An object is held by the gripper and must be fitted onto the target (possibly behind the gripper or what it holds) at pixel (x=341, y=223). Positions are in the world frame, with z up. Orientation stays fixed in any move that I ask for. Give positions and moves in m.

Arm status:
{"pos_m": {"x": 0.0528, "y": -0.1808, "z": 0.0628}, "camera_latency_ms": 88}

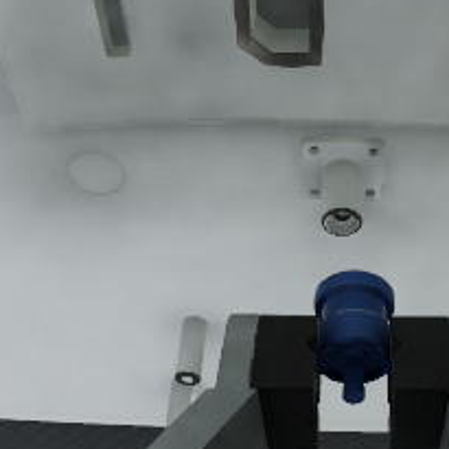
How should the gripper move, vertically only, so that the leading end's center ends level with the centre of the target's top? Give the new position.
{"x": 0.0528, "y": -0.1808, "z": 0.0426}
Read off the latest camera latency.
88 ms
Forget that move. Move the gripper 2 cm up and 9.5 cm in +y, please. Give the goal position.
{"x": 0.0528, "y": -0.0858, "z": 0.0828}
